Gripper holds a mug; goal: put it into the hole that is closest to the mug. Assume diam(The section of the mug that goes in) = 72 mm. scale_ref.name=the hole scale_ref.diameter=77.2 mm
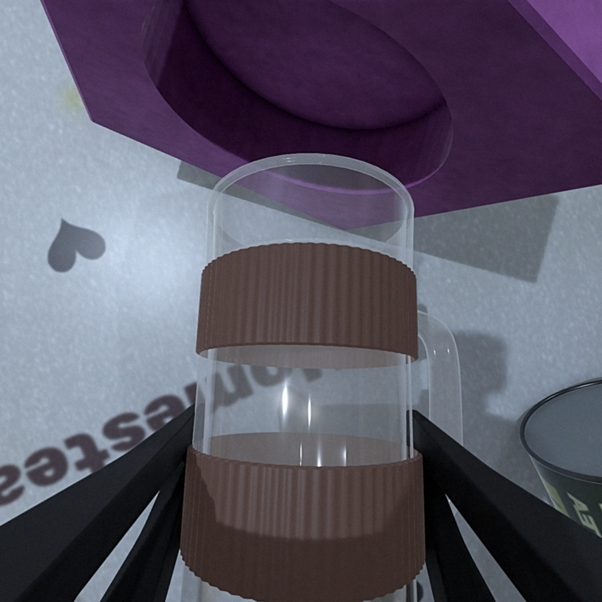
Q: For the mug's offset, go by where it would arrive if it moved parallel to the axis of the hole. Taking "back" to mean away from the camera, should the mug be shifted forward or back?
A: forward
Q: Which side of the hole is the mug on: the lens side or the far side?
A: the far side
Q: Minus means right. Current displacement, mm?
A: -11.4 mm
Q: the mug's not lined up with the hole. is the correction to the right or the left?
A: to the left
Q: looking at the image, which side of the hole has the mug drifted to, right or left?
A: right
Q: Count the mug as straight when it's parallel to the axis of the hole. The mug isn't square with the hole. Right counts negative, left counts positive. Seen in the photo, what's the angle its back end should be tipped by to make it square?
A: 13°
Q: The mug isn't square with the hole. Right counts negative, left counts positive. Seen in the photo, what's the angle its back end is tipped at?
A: -13°
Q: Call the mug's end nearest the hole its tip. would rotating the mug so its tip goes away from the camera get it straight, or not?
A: no
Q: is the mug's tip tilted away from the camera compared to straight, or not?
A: yes
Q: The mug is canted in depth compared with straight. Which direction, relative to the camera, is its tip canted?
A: Away from the camera
